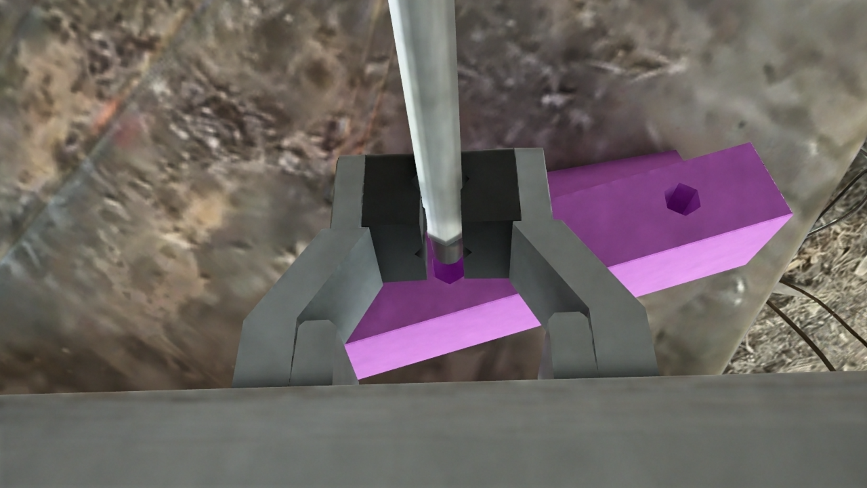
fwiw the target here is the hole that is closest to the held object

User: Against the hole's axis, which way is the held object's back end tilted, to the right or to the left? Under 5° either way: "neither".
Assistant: neither
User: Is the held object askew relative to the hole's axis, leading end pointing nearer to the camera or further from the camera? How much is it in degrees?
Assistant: 1° further
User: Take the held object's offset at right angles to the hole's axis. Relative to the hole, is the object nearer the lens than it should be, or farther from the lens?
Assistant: Nearer
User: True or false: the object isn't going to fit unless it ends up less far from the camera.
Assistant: False
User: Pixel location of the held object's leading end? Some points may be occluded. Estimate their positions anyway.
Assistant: [448, 251]
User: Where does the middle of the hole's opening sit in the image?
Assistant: [449, 266]
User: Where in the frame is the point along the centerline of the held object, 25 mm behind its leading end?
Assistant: [443, 200]
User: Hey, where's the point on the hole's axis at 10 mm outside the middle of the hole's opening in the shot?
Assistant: [447, 250]
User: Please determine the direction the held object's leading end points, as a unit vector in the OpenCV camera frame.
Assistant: [0.06, 0.39, 0.92]
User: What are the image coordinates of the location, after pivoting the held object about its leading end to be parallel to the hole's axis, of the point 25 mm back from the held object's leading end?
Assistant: [443, 197]
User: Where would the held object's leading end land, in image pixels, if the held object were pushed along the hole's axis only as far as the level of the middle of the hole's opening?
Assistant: [452, 293]
